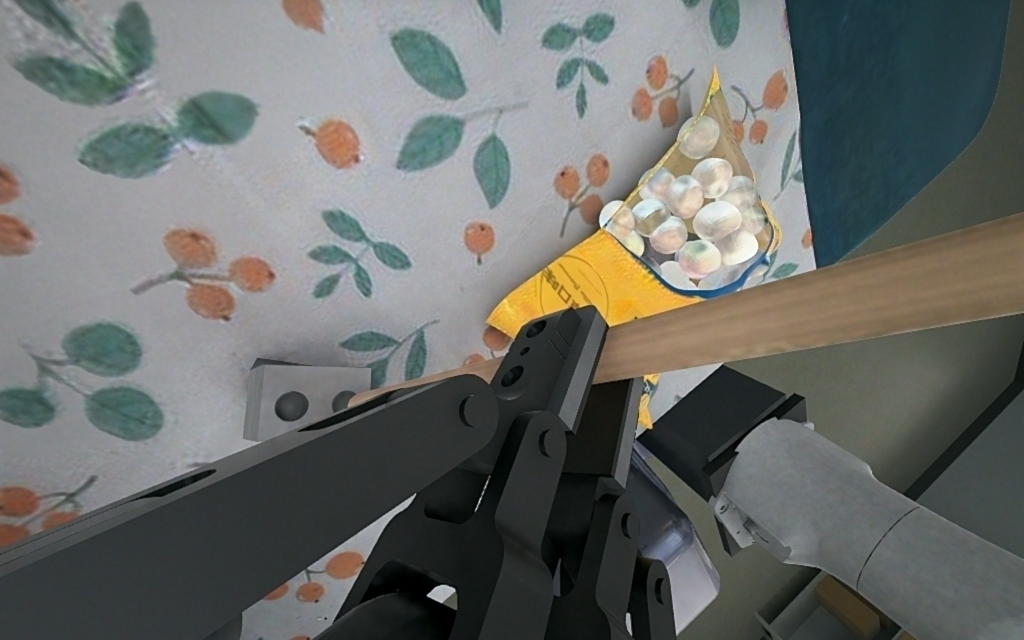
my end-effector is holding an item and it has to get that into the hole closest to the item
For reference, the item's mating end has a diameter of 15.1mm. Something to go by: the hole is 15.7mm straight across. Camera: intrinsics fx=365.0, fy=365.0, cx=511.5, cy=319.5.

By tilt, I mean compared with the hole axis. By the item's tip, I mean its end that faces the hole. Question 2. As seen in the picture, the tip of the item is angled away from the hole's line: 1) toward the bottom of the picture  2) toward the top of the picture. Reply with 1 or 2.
1
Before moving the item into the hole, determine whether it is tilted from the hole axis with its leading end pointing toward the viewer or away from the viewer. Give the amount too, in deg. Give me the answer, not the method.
toward, 2°
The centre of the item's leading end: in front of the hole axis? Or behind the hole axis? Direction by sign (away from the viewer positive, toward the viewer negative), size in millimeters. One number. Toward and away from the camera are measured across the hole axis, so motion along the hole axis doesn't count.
2.0
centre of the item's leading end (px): (360, 407)
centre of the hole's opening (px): (346, 404)
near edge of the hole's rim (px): (331, 404)
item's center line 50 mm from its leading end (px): (409, 396)
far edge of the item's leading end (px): (373, 406)
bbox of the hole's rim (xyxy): [331, 390, 360, 417]
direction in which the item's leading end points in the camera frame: [-0.72, 0.25, 0.65]
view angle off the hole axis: 21°
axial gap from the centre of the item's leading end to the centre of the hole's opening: 15.3 mm
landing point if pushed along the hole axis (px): (349, 407)
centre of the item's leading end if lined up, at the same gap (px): (357, 403)
